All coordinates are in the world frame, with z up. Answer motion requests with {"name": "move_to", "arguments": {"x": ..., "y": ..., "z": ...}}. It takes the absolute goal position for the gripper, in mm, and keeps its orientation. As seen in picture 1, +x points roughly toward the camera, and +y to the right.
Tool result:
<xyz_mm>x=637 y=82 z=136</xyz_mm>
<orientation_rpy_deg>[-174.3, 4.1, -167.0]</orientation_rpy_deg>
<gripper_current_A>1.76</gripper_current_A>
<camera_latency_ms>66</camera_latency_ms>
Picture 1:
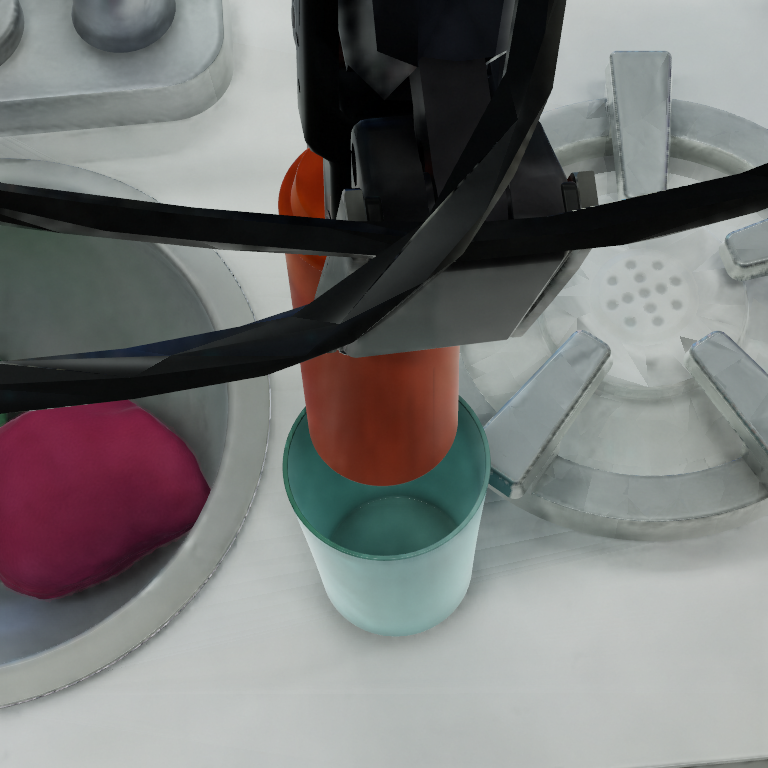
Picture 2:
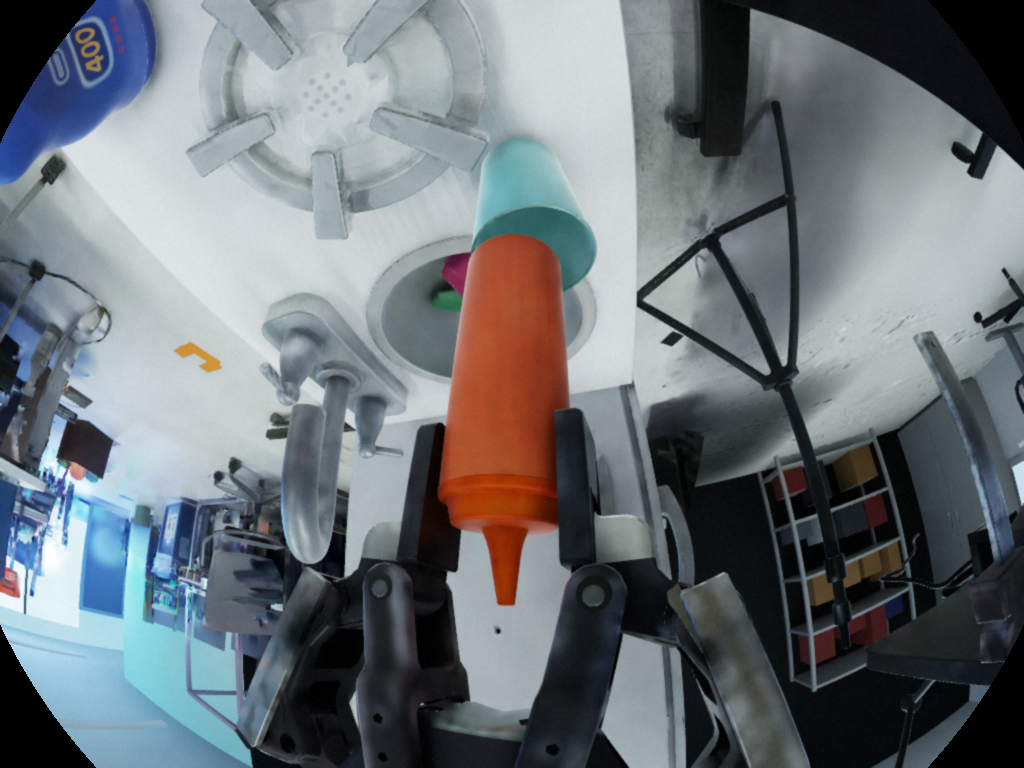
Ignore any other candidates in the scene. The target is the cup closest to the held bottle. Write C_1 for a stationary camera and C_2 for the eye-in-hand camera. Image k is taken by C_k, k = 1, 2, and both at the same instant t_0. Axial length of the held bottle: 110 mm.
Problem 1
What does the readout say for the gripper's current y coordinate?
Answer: 82 mm

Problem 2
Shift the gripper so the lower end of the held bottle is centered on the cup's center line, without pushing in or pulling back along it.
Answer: {"name": "move_to", "arguments": {"x": 645, "y": 83, "z": 136}}
